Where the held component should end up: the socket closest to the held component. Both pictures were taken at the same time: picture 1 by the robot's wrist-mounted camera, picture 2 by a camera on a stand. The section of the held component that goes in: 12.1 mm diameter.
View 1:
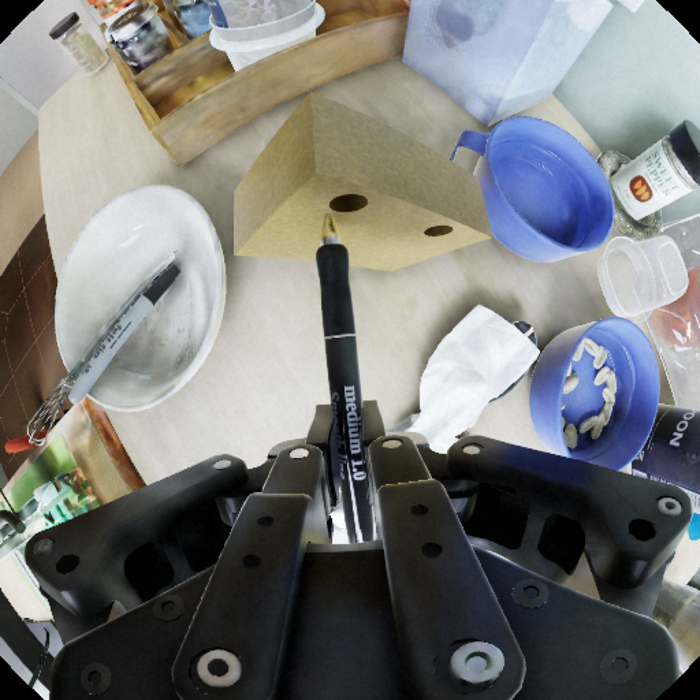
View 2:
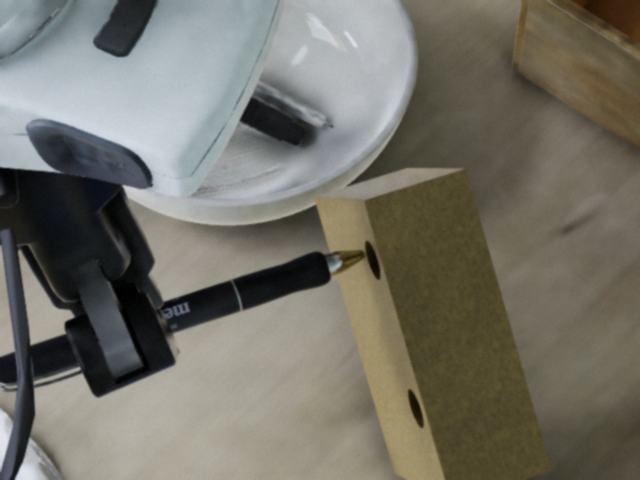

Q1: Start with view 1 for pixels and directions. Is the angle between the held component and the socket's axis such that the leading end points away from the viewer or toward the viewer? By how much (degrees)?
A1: 1° toward
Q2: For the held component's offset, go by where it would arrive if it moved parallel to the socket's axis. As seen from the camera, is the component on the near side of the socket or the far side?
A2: far
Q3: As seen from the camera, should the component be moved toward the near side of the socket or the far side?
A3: near
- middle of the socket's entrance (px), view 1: (348, 203)
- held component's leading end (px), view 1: (328, 214)
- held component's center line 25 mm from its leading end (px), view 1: (334, 277)
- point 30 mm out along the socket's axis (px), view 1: (357, 283)
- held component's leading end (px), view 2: (363, 253)
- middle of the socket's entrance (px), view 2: (372, 260)
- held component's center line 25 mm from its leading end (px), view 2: (295, 276)
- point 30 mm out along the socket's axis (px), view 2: (289, 286)
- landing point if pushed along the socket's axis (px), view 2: (364, 253)
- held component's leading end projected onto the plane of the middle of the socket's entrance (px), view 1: (328, 213)
